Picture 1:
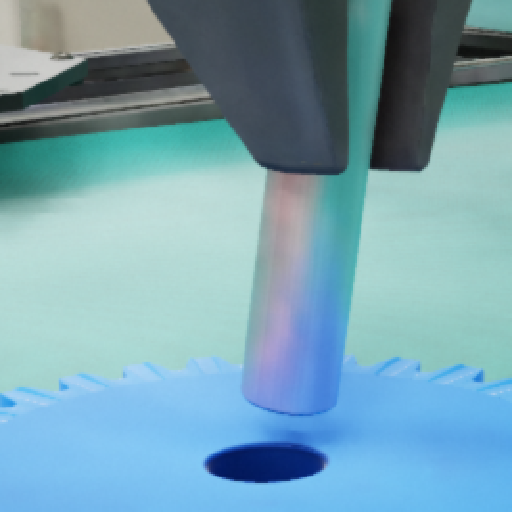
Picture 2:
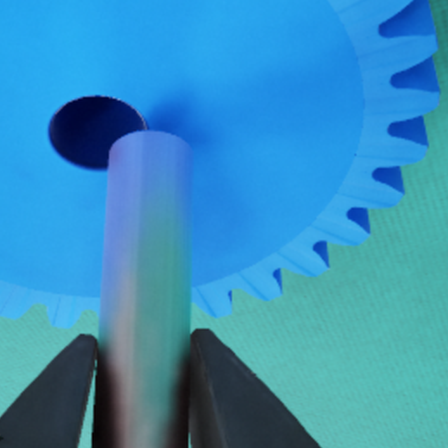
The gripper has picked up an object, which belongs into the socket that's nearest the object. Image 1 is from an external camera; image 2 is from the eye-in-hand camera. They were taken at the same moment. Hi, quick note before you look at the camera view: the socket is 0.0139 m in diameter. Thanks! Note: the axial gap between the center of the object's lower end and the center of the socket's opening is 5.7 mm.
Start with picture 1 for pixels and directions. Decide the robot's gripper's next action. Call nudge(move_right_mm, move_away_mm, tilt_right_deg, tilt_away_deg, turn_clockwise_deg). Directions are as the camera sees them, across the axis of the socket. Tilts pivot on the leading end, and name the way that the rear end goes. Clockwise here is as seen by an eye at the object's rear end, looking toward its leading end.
nudge(-2.9, -7.5, -8, 7, 0)

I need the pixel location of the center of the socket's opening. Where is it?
[266, 461]

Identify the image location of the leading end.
[288, 396]

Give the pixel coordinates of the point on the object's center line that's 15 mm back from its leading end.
[303, 282]

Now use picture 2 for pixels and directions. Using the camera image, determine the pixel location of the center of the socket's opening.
[98, 135]

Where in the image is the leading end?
[151, 154]

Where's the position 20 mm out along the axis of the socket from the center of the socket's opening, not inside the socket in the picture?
[92, 236]

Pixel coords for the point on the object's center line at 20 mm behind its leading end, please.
[146, 276]

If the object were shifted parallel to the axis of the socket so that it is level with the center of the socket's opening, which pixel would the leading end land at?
[152, 126]

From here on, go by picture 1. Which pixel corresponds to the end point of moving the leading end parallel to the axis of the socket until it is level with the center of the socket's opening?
[289, 440]
